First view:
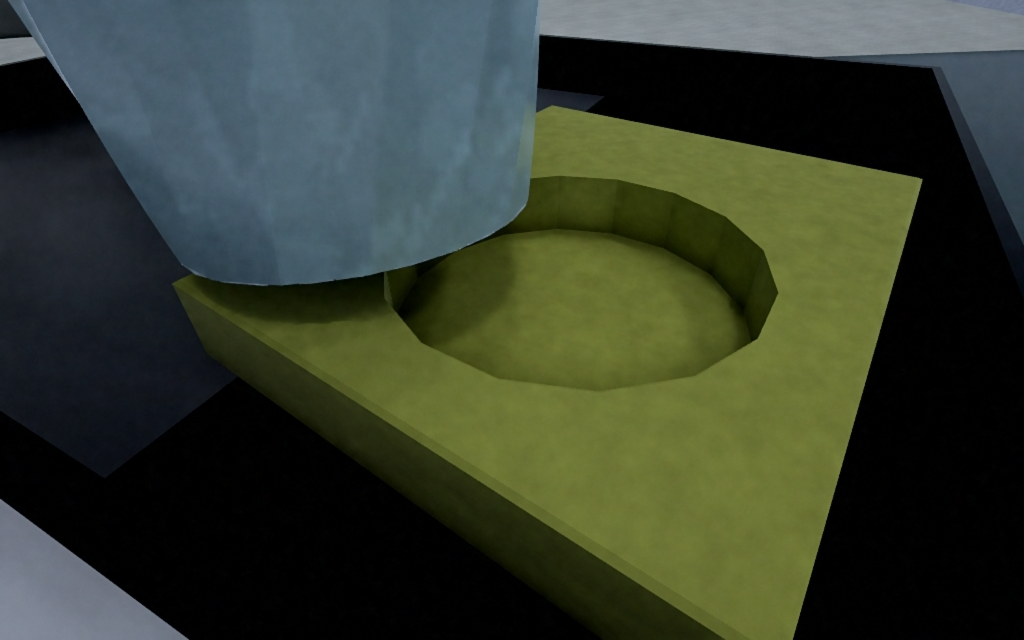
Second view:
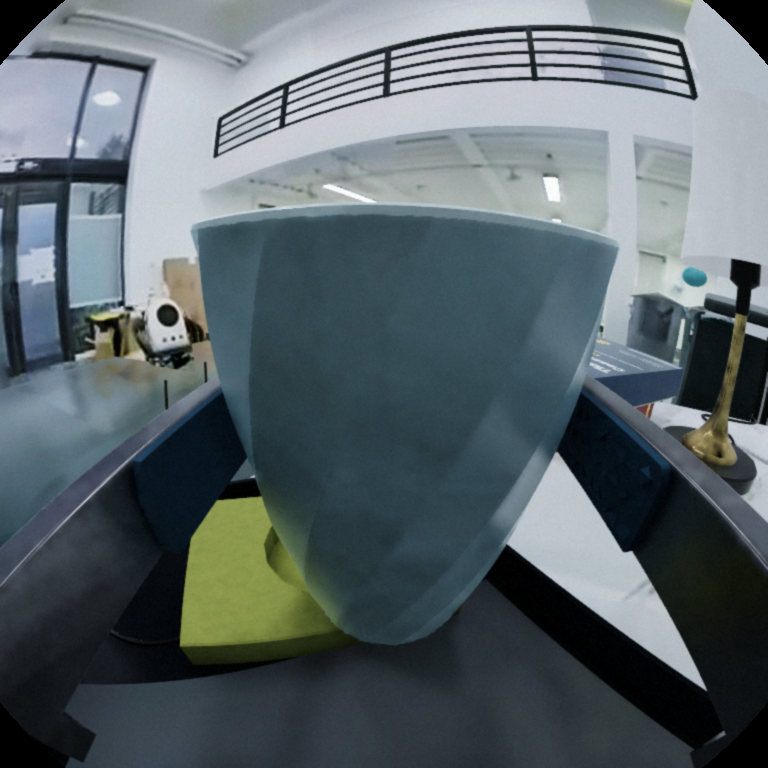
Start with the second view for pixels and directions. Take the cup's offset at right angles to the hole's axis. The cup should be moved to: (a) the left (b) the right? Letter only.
a
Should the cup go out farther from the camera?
Yes
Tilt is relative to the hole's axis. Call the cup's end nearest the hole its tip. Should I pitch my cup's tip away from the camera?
No.
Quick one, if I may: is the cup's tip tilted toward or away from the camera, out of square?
Away
